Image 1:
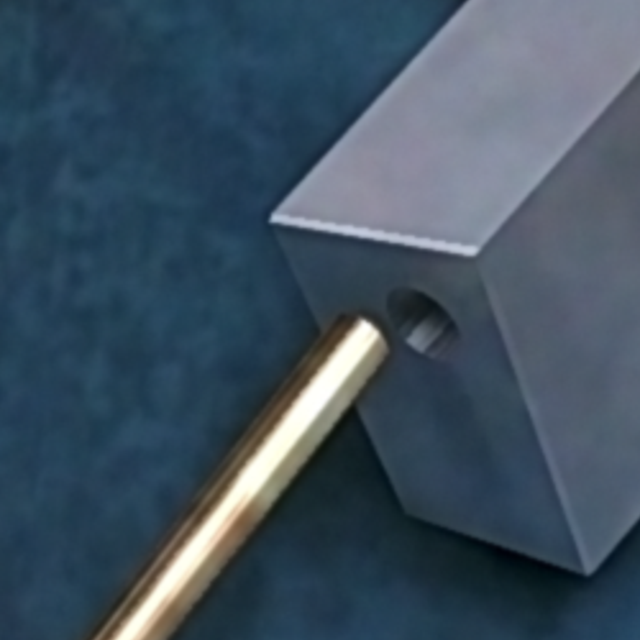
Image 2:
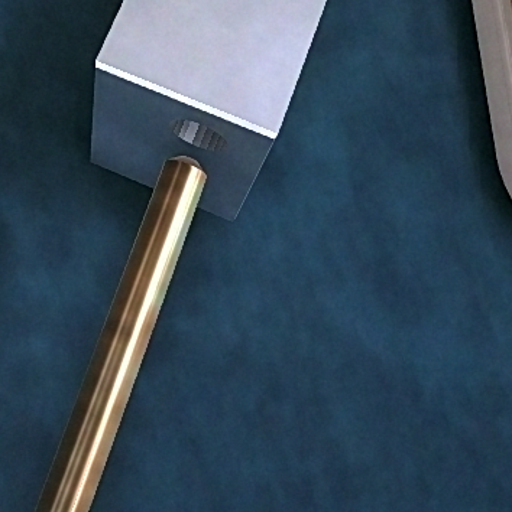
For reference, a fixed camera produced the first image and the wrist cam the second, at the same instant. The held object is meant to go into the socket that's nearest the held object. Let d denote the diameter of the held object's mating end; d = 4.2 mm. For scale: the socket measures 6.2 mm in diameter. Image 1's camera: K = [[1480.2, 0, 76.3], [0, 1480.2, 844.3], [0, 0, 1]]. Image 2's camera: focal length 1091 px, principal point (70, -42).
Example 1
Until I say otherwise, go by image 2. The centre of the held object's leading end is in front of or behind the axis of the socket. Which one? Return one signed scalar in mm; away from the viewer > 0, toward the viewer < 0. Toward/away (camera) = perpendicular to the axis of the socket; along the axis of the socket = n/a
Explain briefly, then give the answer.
Image 2: leading end at (189, 159), socket at (198, 135)
Image 1: leading end at (370, 326), socket at (423, 324)
Let g be the gap along the axis, d the offset away from image 2's camera, and s the offset to the right in image 2
s ≈ 0.0 mm
In image 2 it looks 2.5 mm out along the axis: 0.94 g + 0.35 d = 2.5
In image 1 it looks -2.5 mm across the axis (right is positive): 0.73 d + 0.69 s = -2.5
Solving: g = 3.9 mm, d = -3.4 mm
Answer: -3.4
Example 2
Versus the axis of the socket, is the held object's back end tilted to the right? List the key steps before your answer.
Leading end at (189, 159)
30 mm back along its center line: (71, 483)
If it were straight, that would be at (61, 478)
The difference has a component of 11.6 px to the right
At about 12.12 px/mm, that's 11.6 / 12.12 = 1.0 mm
Its back end leans asin(1.0 / 30) = 2° that way, so its leading end points to the left
Answer: Yes
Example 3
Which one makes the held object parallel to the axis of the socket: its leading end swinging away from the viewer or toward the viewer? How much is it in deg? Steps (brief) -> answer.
If it were straight, the held object would be seen about 71° from end-on
It's seen about 75° from end-on
Its back end leans 75 - 71 = 4° away from the viewer, so its leading end points toward the viewer
Answer: 4° away
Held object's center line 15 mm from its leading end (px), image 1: (231, 505)
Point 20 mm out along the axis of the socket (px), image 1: (230, 542)
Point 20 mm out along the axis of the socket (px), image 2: (121, 326)
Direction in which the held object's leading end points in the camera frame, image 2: [0.37, -0.84, 0.39]
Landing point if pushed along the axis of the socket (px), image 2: (203, 123)
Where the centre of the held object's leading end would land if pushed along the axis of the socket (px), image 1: (408, 283)
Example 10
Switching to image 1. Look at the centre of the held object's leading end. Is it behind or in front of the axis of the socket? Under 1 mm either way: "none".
In front
